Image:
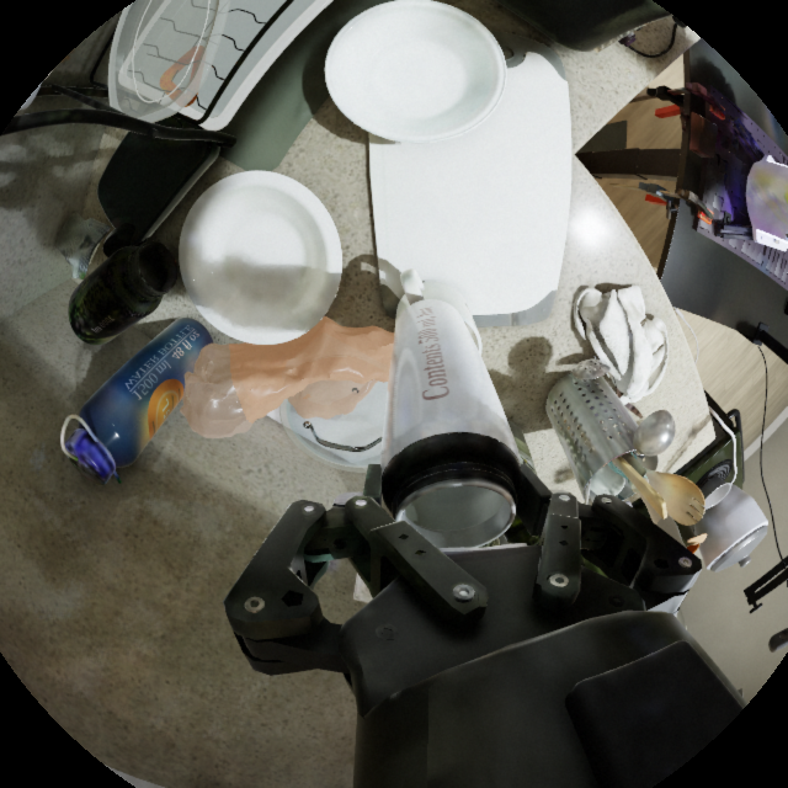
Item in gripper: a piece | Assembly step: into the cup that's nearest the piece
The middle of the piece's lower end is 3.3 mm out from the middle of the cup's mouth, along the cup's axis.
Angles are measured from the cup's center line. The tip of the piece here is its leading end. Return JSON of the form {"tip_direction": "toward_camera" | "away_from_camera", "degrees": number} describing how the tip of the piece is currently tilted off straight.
{"tip_direction": "away_from_camera", "degrees": 4}
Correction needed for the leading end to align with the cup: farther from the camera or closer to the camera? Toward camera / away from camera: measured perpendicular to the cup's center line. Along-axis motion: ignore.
farther
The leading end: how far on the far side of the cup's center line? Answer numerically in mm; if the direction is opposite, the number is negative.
-25
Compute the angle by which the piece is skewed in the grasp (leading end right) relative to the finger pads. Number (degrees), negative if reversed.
2
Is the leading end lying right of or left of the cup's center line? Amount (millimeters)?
left, 5 mm
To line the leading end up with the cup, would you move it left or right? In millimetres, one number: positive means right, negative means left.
5
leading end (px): [430, 332]
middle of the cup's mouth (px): [438, 351]
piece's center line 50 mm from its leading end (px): [433, 354]
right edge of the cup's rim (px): [478, 346]
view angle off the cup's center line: 29°
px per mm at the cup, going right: 1.0
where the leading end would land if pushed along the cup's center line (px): [430, 331]
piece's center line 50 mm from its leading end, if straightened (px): [433, 357]
